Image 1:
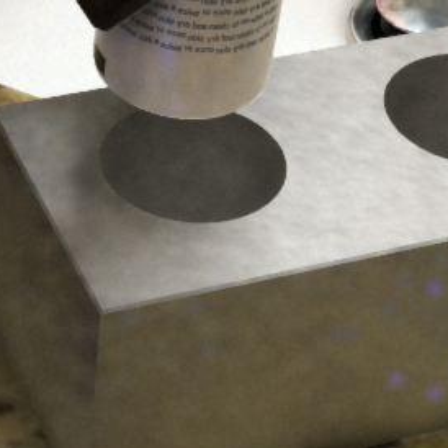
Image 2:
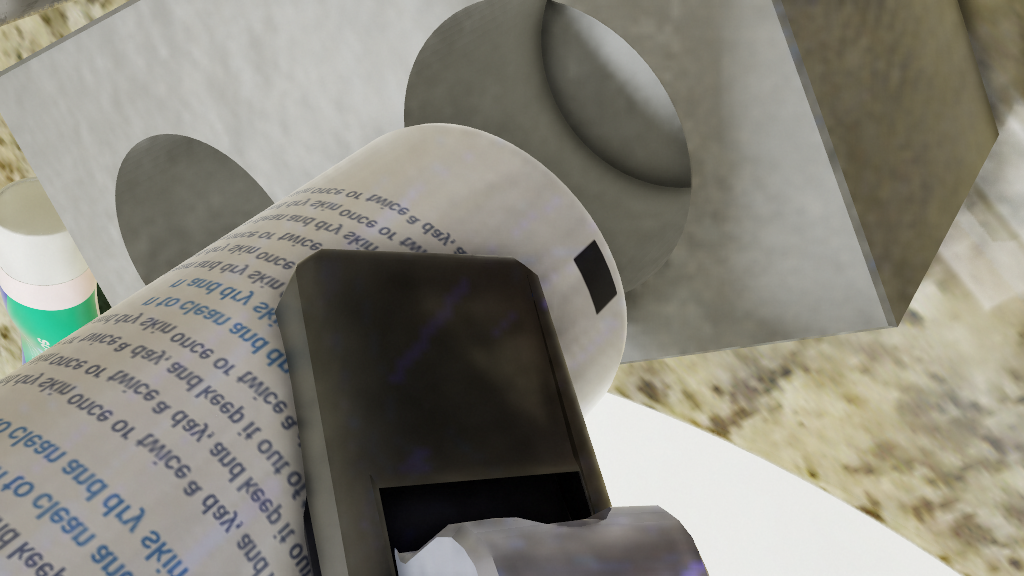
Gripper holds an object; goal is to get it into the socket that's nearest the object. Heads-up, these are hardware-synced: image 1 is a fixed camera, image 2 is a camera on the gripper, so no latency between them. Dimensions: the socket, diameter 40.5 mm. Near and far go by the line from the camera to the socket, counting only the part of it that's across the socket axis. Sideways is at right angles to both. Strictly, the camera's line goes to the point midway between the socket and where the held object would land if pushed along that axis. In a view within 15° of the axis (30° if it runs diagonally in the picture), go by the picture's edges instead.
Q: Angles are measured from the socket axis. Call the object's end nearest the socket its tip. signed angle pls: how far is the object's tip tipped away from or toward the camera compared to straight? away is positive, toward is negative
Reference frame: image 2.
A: -3.2°

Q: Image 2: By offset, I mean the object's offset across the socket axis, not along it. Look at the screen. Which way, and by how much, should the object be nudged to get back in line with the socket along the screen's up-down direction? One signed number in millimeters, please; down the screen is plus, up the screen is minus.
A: -6 mm

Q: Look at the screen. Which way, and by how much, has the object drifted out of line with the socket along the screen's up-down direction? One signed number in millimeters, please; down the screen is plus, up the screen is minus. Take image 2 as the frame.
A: +6 mm

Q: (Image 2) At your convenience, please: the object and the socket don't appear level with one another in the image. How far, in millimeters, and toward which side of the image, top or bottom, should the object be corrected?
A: Toward the top, 6 mm
